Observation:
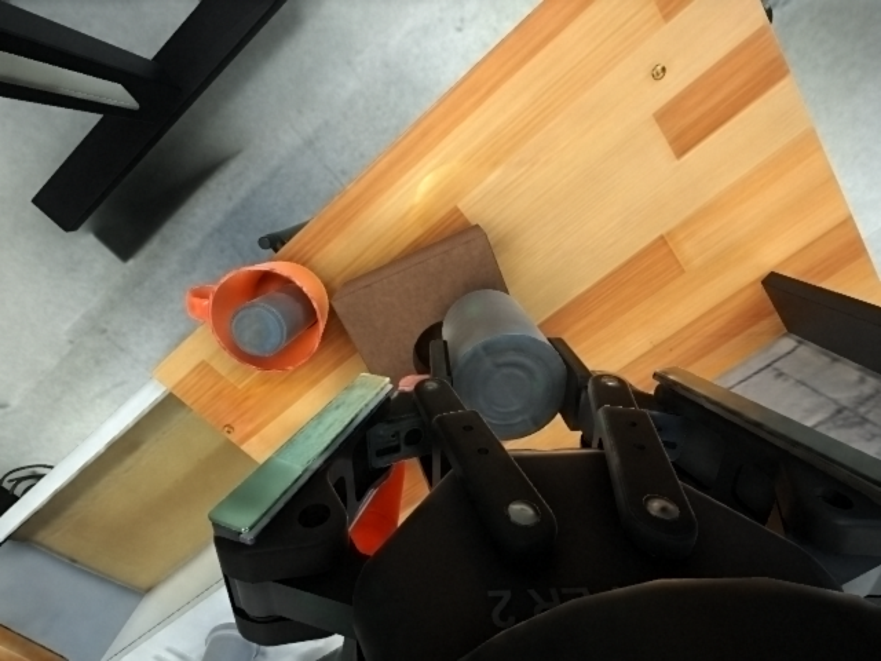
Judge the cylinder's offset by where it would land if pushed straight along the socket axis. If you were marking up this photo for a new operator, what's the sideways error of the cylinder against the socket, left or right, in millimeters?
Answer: Right, 19 mm
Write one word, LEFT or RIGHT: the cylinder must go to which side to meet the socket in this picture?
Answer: LEFT
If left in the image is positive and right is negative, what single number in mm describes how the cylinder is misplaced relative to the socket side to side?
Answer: -19 mm
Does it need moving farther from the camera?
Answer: Yes.
